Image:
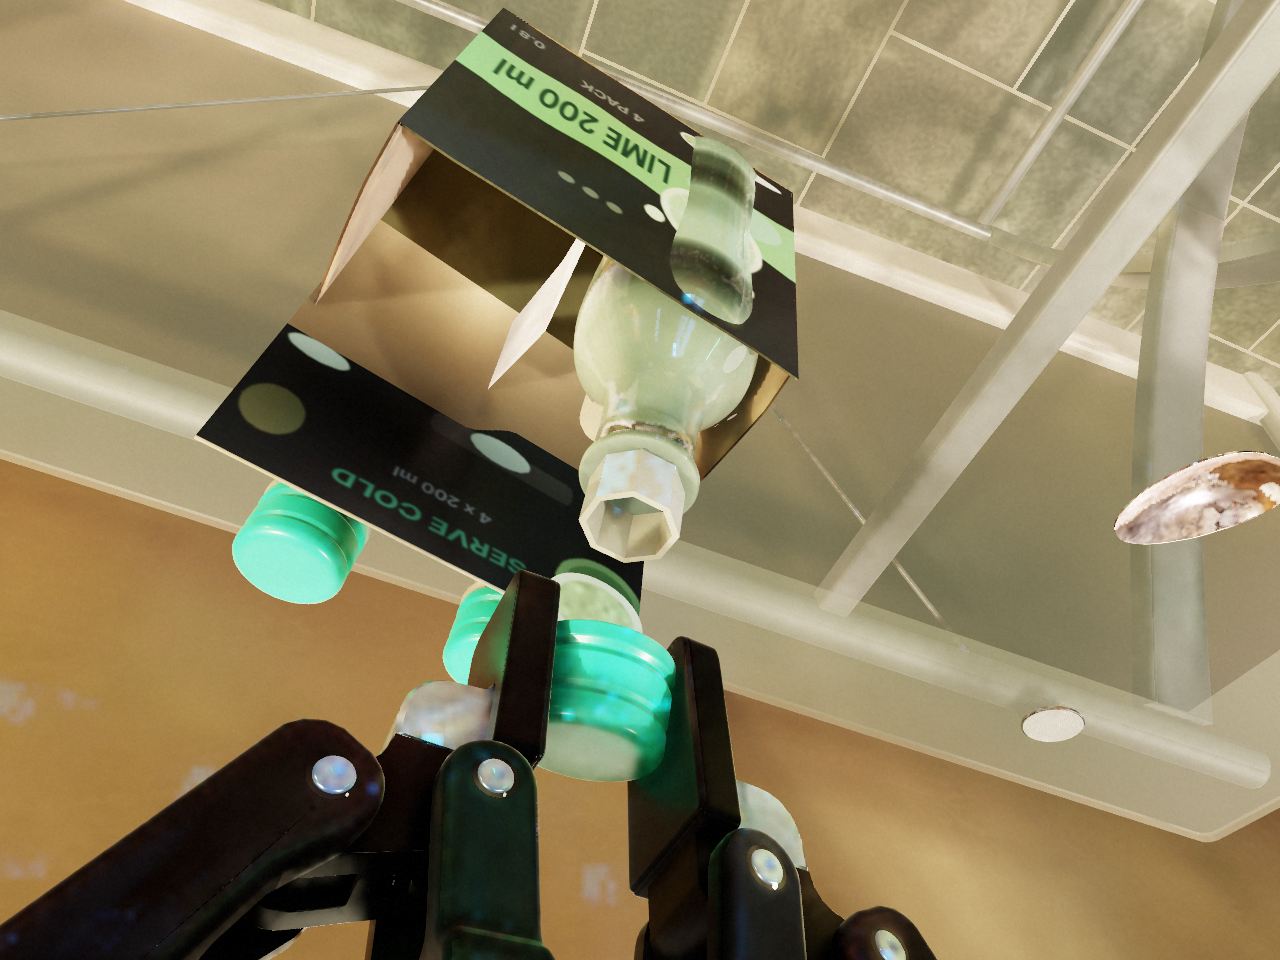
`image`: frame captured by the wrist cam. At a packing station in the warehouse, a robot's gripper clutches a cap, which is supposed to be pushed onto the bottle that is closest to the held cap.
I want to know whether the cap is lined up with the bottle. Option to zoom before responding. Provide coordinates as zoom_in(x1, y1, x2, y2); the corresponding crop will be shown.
zoom_in(340, 370, 800, 830)
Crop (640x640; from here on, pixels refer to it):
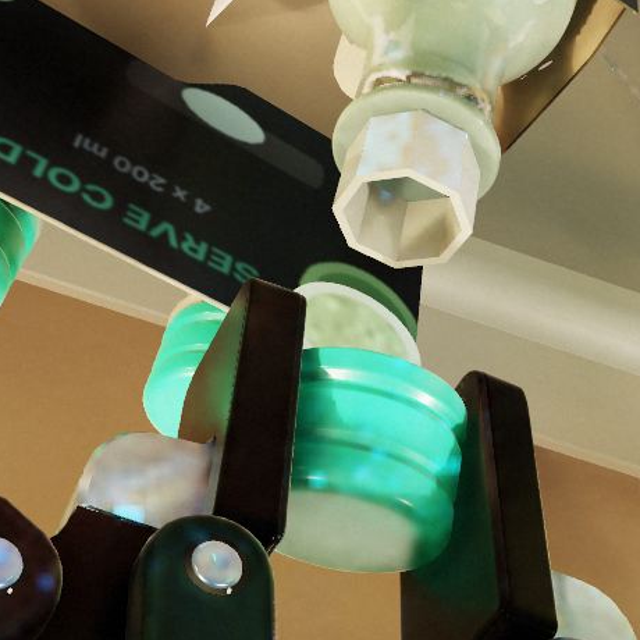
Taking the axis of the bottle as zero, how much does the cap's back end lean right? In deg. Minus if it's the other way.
0
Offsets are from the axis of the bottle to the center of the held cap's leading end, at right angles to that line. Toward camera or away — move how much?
4 mm away from the camera.
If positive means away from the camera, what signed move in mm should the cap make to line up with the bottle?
+4 mm
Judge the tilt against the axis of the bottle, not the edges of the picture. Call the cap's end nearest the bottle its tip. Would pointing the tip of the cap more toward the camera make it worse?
Yes
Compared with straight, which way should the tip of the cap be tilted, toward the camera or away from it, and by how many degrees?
Away from the camera, 9°
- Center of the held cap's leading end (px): (362, 401)
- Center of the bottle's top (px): (402, 220)
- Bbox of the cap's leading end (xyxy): [258, 344, 468, 450]
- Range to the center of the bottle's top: 17.4 cm
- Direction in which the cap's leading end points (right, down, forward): [0.15, -0.76, 0.63]
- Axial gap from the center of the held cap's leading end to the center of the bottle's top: 36 mm
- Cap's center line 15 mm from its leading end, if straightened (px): (340, 509)
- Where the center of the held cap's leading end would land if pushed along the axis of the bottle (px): (404, 198)
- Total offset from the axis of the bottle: 5 mm
